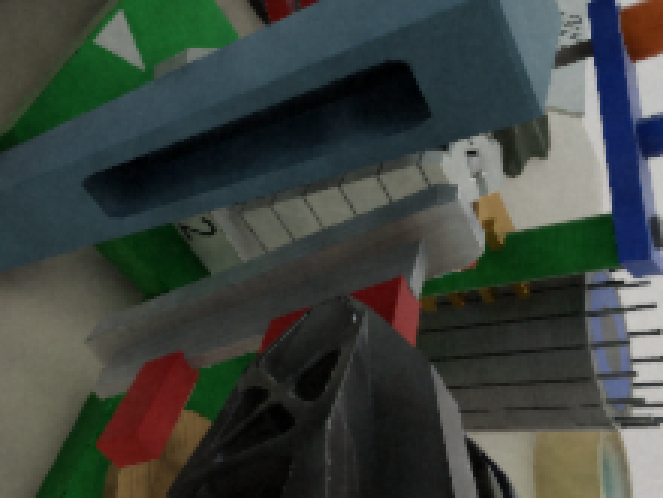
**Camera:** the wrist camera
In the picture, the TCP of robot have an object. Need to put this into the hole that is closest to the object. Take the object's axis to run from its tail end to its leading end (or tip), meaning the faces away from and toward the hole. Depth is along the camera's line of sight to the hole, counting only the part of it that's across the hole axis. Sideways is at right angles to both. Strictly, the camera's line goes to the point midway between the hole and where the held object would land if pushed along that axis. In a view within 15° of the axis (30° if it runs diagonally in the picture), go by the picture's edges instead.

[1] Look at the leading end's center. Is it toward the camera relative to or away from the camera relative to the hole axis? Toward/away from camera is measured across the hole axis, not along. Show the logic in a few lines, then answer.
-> Leading end at (262, 285), hole at (227, 155)
Gap along the axis ≈ 19.4 mm
Pushed straight in, it lands at (297, 218)
Its miss has a component of 17.4 px away from the camera
Scale that way ≈ 3.57 px/mm
Offset = 17.4 / 3.57 = 4.9 mm
=> away
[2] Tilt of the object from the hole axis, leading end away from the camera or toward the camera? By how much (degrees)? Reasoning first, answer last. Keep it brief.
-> Leading end at (262, 285)
30 mm back along its center line: (209, 402)
If it were straight, that would be at (193, 418)
The difference has a component of 18.0 px toward the camera
At about 3.0 px/mm, that's 18.0 / 3.0 = 6.0 mm
Its tail end leans asin(6.0 / 30) = 12° that way, so its leading end points away from the camera
=> 12 deg away
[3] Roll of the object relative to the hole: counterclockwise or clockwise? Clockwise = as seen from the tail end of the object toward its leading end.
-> counterclockwise
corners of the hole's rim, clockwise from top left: (77, 180), (403, 54), (435, 121), (112, 221)
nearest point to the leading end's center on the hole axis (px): (184, 219)
